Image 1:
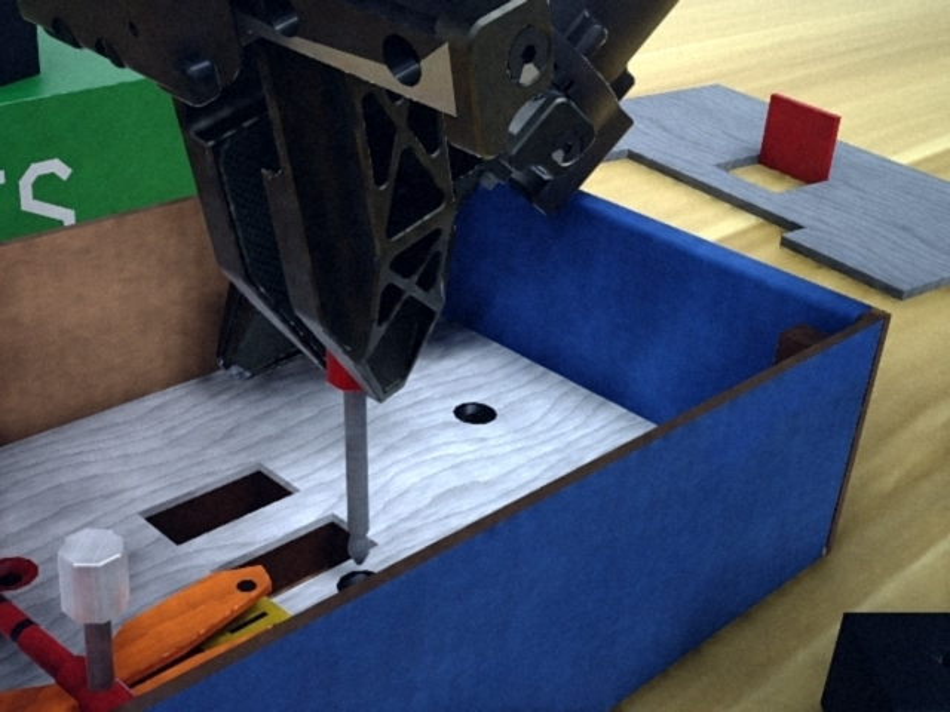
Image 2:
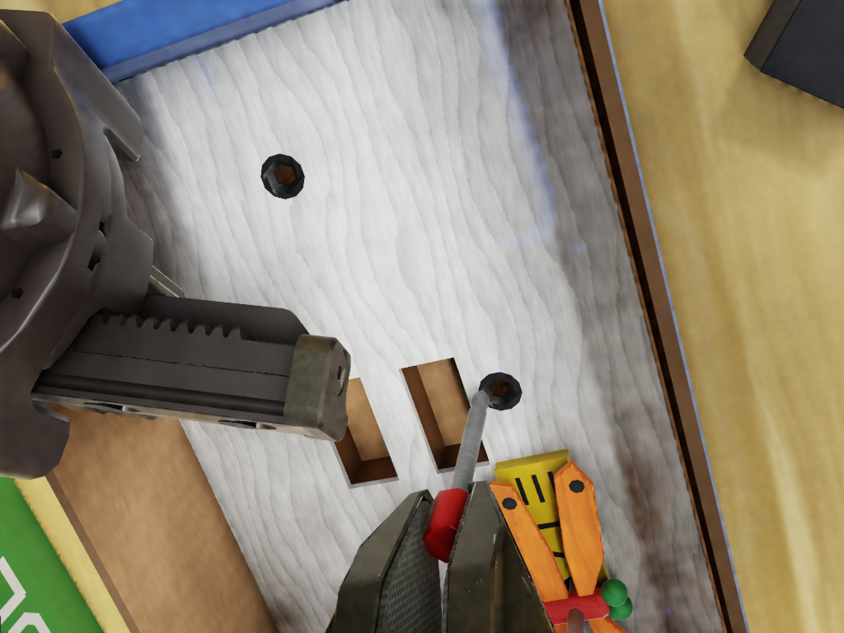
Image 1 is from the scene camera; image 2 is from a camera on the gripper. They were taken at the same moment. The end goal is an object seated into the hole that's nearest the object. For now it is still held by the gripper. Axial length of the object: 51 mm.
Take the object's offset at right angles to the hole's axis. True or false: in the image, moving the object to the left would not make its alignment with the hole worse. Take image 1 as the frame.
False
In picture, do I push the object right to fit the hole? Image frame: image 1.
Yes
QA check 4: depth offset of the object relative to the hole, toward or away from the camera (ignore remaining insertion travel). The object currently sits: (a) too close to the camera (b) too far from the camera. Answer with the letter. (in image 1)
b
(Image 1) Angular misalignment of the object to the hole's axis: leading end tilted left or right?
Right
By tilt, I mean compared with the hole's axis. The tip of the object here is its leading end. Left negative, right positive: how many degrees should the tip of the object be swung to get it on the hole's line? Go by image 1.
-3°
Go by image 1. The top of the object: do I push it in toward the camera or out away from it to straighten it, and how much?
Out away from the camera, 2 degrees
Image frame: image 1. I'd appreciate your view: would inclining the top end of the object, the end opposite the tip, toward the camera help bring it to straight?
No
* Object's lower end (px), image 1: (359, 562)
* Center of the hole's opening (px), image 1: (363, 586)
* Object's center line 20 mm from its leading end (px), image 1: (357, 475)
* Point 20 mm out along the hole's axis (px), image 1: (368, 497)
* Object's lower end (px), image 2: (482, 393)
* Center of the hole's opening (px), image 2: (500, 391)
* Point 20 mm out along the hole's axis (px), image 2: (489, 436)
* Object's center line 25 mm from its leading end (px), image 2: (467, 458)
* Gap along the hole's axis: 2.6 mm
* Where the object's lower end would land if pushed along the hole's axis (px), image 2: (483, 387)
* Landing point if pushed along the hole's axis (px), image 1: (358, 574)
